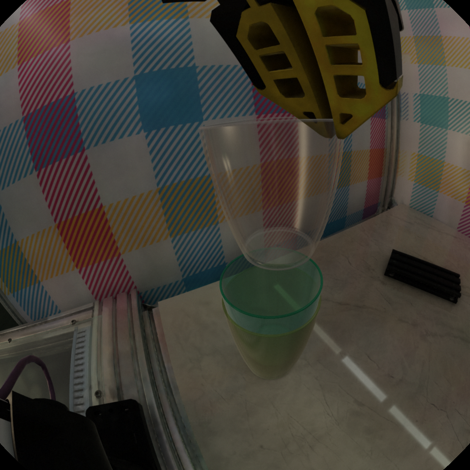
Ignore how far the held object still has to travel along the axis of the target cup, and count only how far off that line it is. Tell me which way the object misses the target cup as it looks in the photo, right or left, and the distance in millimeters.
Right, 5.5 millimeters
